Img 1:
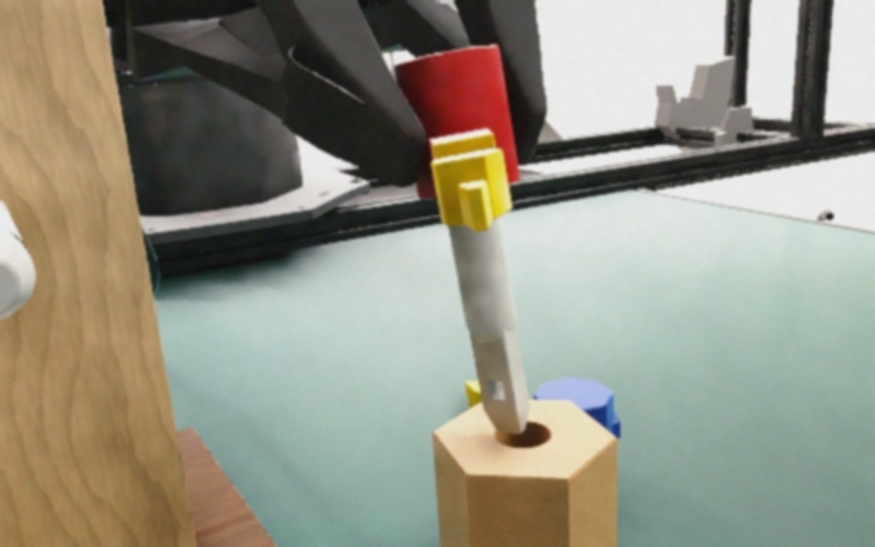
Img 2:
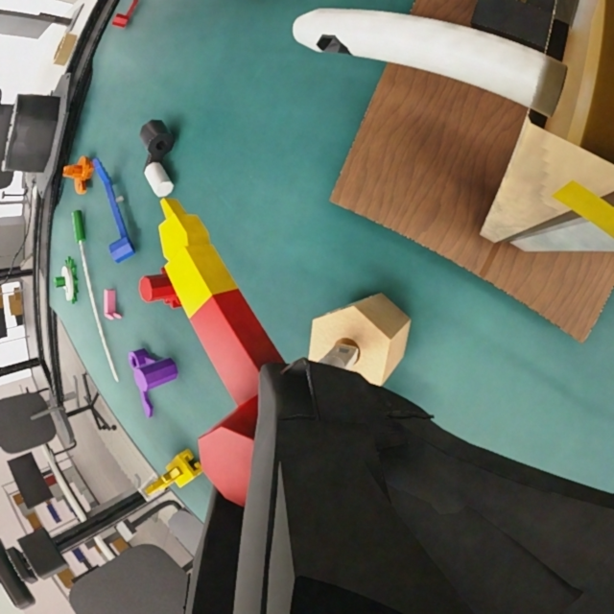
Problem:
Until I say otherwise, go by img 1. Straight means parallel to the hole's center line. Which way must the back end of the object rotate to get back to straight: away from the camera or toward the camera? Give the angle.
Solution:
Toward the camera, 5°
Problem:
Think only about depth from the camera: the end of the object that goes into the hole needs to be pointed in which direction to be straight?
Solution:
Away from the camera
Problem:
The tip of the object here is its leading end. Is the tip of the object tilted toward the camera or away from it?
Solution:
toward
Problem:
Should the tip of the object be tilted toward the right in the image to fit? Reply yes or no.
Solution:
no
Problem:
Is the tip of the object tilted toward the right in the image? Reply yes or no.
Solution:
yes
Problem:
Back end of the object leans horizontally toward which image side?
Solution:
Left
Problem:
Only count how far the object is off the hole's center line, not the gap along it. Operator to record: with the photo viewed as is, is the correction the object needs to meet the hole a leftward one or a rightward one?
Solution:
Rightward
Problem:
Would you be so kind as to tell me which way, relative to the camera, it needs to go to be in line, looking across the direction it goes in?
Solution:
Away from the camera
